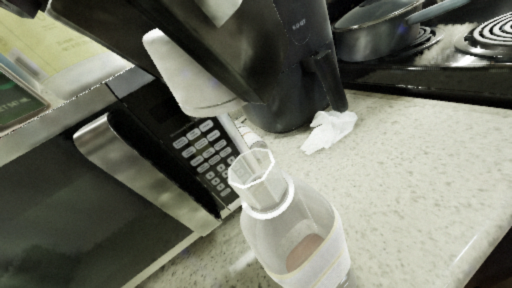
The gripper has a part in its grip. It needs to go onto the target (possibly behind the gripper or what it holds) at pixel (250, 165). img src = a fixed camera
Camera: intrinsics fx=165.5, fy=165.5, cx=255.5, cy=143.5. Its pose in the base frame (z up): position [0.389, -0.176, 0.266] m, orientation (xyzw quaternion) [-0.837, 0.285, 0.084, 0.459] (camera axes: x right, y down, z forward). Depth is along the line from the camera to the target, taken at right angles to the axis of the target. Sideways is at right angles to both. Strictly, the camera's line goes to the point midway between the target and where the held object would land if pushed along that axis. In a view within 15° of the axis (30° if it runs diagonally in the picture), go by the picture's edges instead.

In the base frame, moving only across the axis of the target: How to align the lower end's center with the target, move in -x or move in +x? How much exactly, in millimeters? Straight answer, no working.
6.4 mm -x
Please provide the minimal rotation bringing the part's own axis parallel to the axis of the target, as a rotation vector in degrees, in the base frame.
[-11, -6, 0]
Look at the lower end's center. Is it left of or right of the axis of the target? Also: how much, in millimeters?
6.4 mm right
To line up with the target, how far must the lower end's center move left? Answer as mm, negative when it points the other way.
6.4
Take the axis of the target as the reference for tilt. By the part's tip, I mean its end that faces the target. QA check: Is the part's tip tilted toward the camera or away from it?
The tip is tilted 11° away from the camera.
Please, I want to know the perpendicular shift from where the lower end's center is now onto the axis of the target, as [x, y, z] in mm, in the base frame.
[-6.4, 0.6, 0.0]
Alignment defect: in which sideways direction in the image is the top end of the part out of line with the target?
Right
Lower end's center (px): (222, 92)
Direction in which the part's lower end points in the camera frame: [0.23, 0.68, 0.69]
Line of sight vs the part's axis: 66°
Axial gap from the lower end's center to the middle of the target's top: 37.1 mm
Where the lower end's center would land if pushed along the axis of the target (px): (261, 159)
